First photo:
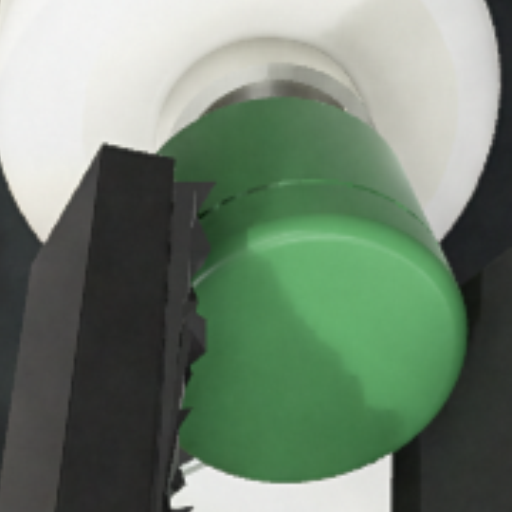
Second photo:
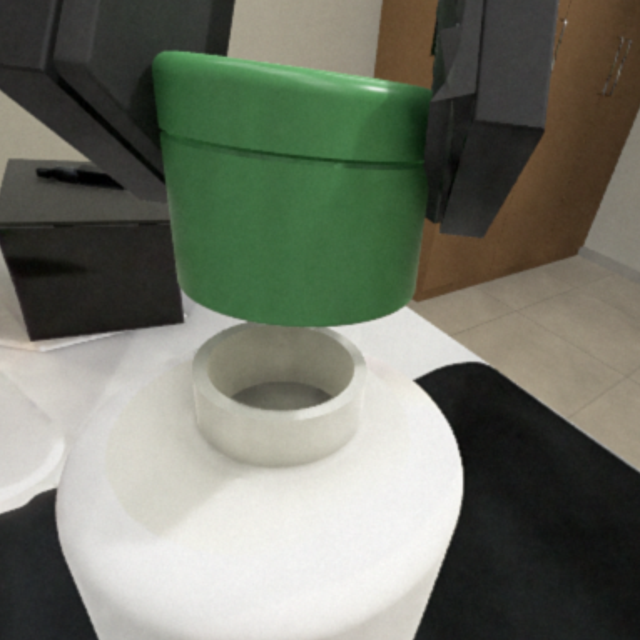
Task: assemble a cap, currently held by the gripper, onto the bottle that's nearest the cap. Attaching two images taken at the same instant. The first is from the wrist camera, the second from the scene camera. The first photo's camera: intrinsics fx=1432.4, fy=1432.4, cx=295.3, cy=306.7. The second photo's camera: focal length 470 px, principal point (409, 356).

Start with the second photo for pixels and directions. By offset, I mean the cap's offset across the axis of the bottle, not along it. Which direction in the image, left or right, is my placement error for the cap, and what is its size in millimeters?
Right, 2 mm
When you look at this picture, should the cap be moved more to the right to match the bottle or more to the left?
left
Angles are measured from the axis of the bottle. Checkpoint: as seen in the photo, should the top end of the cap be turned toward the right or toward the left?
right
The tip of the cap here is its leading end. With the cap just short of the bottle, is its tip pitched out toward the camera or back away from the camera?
Out toward the camera
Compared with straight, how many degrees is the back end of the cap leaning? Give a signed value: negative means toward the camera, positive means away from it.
+7°
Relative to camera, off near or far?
Far
